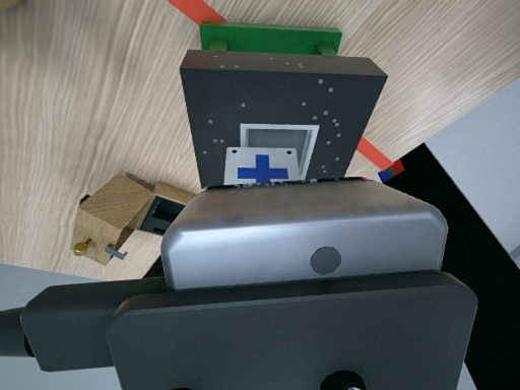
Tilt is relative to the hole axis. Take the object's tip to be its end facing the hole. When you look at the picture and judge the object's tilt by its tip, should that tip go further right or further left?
The tip should go further left.
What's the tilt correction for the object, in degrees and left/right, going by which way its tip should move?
3° left
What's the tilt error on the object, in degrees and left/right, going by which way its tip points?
3° right
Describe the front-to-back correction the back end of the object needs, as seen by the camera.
Leaning toward the camera
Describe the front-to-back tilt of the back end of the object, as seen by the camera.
Leaning away from the camera
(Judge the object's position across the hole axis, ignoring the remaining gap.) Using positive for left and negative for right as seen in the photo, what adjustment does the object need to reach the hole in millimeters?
-13.8 mm
